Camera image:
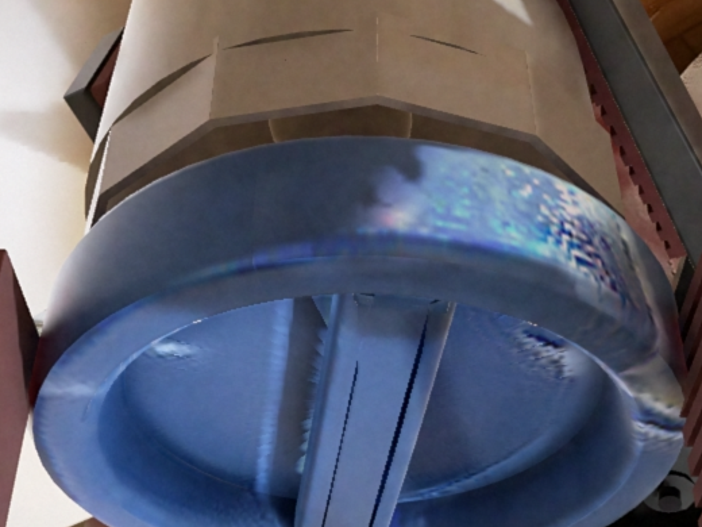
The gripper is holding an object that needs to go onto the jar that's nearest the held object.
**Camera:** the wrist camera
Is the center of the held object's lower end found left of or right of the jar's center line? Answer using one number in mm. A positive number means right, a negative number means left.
1.2

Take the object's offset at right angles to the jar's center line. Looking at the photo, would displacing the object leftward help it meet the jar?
Yes

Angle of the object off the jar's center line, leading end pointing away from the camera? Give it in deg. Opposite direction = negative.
-1

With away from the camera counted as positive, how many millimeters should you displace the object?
-5.4 mm

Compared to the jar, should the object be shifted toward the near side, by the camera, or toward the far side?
Toward the near side, 5.4 mm.

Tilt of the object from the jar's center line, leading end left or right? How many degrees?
0°

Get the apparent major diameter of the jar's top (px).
555 px

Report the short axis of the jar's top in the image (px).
337 px

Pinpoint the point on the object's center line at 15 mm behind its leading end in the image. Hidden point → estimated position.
(365, 438)

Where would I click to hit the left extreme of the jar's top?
(77, 299)

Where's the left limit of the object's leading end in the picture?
(54, 345)

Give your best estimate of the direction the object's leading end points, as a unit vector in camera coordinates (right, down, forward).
[-0.02, -0.78, 0.63]

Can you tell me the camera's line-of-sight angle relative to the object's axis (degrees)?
56°

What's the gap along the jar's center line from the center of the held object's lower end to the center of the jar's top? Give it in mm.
3.9 mm

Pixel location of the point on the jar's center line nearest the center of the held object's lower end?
(356, 322)

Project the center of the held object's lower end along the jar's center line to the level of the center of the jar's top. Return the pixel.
(365, 322)
